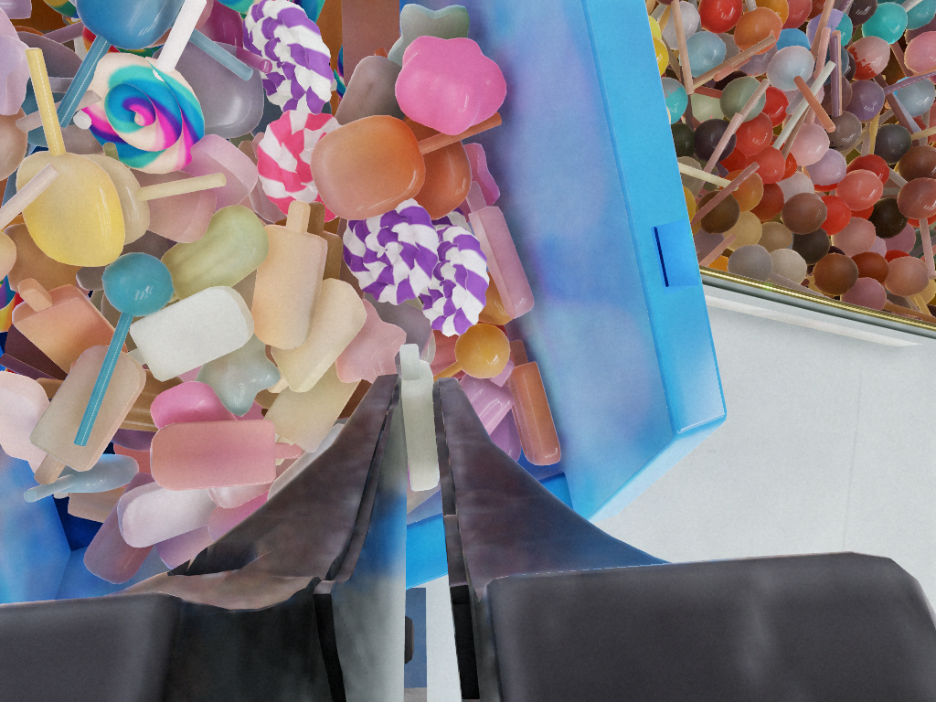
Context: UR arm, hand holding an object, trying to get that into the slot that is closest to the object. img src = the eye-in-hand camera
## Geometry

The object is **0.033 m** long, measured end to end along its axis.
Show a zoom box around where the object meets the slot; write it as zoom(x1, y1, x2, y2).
zoom(70, 152, 620, 702)
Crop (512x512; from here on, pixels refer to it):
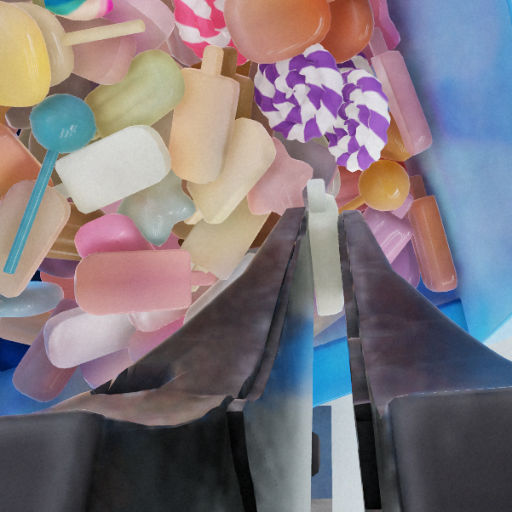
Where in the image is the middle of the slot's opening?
[308, 453]
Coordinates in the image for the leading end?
[331, 303]
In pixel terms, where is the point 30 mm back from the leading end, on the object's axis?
[320, 192]
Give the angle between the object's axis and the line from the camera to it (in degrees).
50°
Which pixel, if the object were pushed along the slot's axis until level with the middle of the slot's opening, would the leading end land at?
[328, 469]
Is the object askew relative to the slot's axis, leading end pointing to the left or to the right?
Right
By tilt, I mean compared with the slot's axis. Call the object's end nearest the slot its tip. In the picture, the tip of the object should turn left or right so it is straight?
left
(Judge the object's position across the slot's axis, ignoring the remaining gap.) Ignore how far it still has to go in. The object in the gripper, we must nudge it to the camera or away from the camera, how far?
Away from the camera, 5 mm.
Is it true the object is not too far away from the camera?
Yes
